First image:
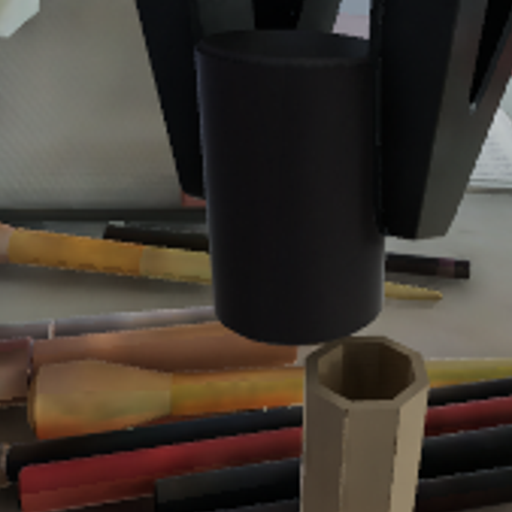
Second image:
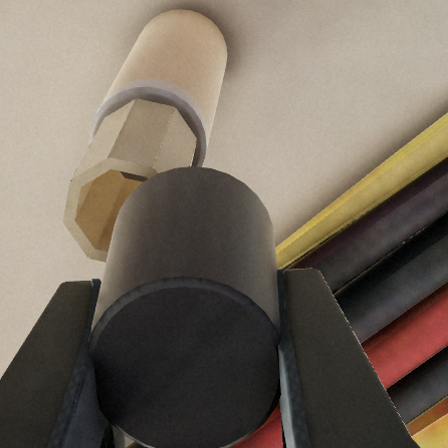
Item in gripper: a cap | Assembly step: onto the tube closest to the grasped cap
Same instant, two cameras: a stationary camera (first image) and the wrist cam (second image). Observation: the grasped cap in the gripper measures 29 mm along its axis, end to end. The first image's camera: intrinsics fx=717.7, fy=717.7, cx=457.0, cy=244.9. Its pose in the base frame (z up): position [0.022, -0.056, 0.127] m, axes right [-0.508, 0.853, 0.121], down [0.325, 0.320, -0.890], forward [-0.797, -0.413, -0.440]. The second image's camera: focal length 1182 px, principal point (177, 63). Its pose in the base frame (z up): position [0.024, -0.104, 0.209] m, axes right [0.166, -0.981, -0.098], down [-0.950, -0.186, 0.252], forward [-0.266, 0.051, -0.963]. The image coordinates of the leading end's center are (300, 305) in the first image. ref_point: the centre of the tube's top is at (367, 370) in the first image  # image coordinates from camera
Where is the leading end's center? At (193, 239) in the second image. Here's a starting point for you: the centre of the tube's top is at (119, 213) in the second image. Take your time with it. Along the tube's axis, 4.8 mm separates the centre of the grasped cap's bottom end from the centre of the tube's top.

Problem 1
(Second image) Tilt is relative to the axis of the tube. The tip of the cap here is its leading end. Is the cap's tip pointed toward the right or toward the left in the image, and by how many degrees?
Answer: Toward the left, 4°
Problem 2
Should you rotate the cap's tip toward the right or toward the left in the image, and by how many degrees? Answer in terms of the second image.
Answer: Toward the right, 4°
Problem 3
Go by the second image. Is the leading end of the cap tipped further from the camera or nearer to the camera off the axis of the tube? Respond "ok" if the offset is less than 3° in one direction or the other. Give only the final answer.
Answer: ok
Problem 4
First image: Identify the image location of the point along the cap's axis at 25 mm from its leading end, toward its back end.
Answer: (297, 84)
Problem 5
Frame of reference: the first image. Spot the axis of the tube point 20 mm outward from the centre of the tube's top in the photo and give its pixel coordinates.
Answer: (380, 205)
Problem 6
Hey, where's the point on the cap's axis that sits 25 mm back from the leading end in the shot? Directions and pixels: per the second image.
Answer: (186, 349)
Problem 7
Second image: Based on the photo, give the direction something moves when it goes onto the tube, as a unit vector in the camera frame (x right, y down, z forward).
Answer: [0.10, -0.25, 0.96]
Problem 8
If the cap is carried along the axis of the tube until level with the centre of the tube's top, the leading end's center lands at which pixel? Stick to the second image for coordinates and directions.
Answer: (197, 223)
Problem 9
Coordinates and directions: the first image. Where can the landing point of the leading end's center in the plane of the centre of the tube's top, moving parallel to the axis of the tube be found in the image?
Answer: (299, 341)
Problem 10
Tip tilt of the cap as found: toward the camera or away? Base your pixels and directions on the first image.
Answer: As found, the tip is tilted 3° toward the camera.
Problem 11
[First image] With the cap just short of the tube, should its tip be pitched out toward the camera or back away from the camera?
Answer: Back away from the camera
